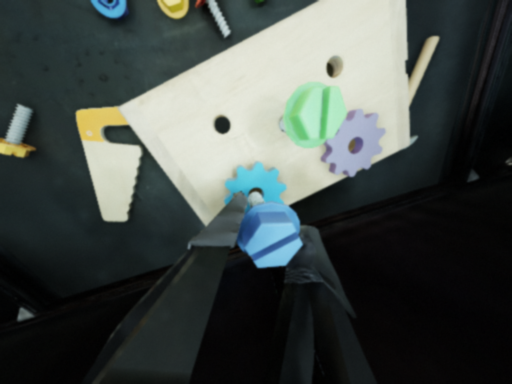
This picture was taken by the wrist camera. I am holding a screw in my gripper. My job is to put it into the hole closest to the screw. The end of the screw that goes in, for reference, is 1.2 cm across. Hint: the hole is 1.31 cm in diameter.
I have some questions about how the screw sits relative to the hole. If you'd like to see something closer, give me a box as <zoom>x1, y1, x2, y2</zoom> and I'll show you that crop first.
<zoom>200, 150, 300, 250</zoom>
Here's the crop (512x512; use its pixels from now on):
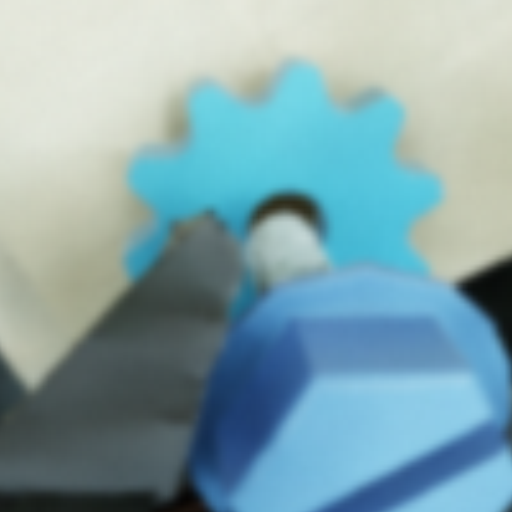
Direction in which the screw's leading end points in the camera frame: [-0.16, -0.34, 0.93]
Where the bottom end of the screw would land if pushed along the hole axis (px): [277, 234]
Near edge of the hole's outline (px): [273, 195]
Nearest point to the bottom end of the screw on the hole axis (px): [292, 241]
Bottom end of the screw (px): [281, 245]
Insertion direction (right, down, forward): [-0.15, -0.36, 0.92]
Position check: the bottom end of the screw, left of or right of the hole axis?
Left
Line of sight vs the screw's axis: 24 degrees
